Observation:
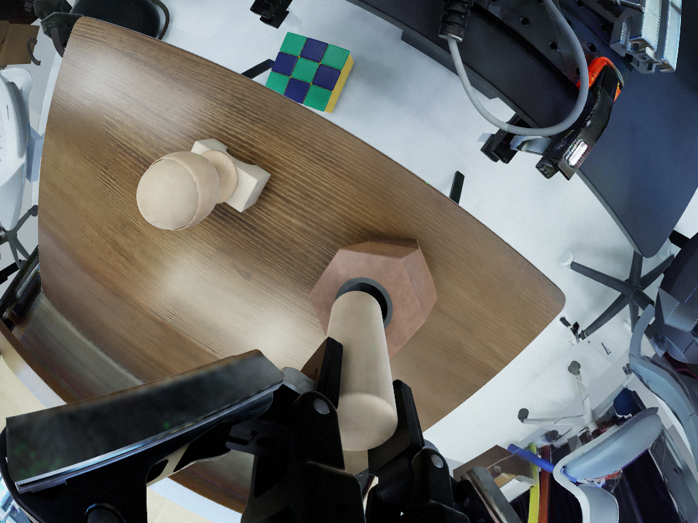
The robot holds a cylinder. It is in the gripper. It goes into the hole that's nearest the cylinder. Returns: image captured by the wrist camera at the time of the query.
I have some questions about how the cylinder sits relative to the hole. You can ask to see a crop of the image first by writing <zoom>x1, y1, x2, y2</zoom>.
<zoom>150, 220, 390, 460</zoom>
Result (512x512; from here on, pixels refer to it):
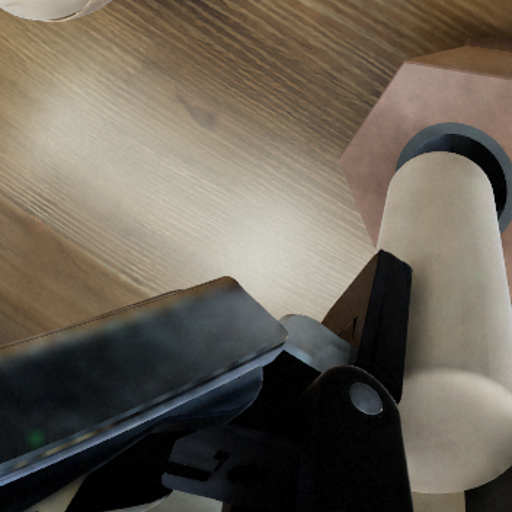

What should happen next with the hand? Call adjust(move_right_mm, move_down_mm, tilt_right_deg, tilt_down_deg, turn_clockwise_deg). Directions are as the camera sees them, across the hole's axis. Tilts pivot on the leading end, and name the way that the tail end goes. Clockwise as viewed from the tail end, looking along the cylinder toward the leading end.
adjust(0.2, -0.6, -21, -7, 0)

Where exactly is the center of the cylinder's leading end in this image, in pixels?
(440, 199)

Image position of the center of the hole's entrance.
(454, 187)

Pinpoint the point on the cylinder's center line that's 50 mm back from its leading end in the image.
(438, 301)

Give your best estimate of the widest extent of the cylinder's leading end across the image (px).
106 px

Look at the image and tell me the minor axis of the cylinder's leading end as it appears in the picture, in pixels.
95 px

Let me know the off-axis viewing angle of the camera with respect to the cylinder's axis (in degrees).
25.2°

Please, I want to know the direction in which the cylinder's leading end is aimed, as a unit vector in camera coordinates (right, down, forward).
[0.03, -0.27, 0.96]

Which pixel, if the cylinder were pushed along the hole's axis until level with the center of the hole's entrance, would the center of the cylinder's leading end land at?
(453, 189)

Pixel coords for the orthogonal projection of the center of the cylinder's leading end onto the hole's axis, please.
(440, 197)
